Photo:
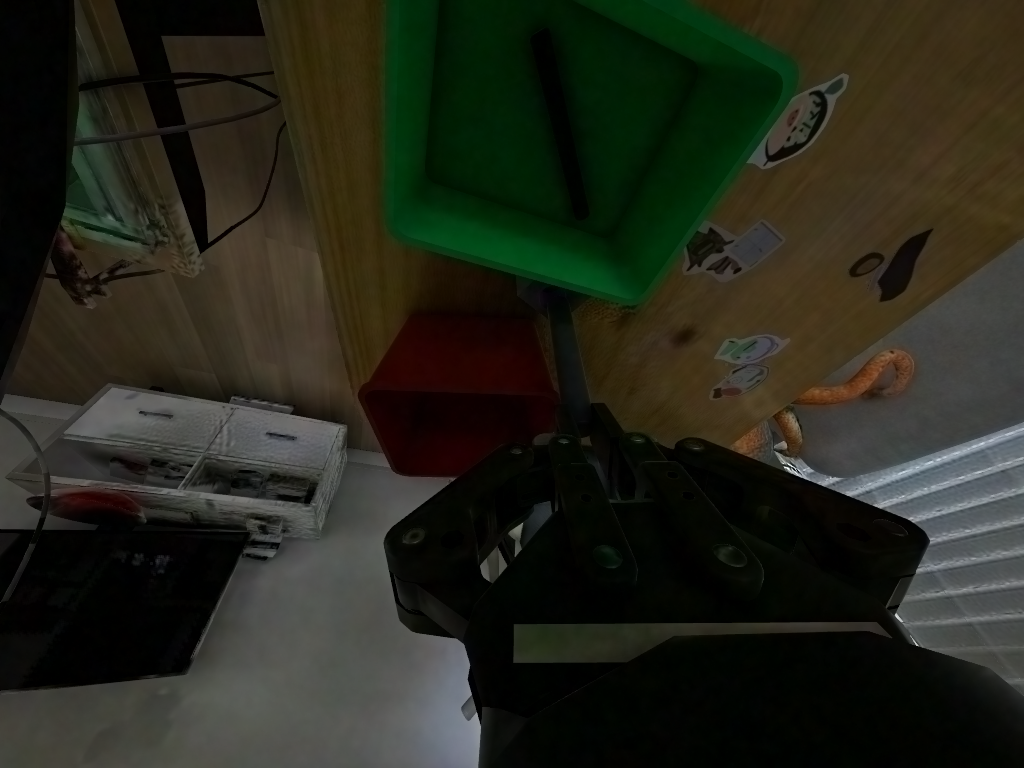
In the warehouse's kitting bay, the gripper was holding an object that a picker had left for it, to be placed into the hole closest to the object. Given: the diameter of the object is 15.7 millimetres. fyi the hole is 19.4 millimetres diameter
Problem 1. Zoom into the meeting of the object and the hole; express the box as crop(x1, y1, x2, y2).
crop(520, 270, 620, 370)
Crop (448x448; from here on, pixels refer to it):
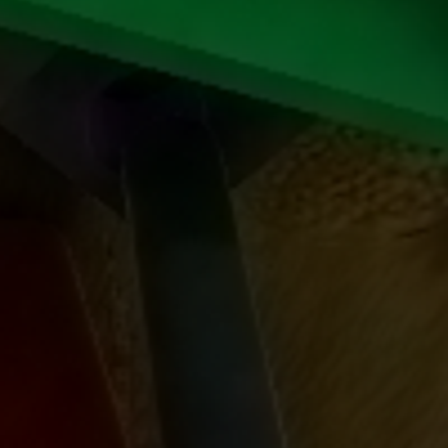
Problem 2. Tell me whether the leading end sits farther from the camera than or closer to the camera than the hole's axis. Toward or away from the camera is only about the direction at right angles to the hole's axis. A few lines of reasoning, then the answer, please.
Leading end at (169, 152), hole at (146, 125)
Gap along the axis ≈ 2.6 mm
Pushed straight in, it lands at (167, 143)
Its miss has a component of 22.0 px farther from the camera
Scale that way ≈ 5.26 px/mm
Offset = 22.0 / 5.26 = 4.2 mm
Answer: Farther
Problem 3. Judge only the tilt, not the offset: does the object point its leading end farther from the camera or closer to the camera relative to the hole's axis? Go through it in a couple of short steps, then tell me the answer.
If it were straight, the object would be seen about 36° from end-on
It's seen about 37° from end-on
Its tail end leans 37 - 36 = 1° farther from the camera, so its leading end points closer to the camera
Answer: Closer
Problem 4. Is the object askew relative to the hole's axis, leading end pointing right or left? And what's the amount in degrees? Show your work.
Leading end at (169, 152)
50 mm back along its center line: (209, 375)
If it were straight, that would be at (212, 367)
The difference has a component of 4.0 px left
At about 7.43 px/mm, that's 4.0 / 7.43 = 0.5 mm
Its tail end leans asin(0.5 / 50) = 1° that way, so its leading end points right
Answer: Right, 1°
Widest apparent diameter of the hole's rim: 127 px
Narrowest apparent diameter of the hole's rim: 103 px
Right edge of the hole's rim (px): (208, 110)
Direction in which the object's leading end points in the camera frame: [-0.02, -0.77, 0.64]
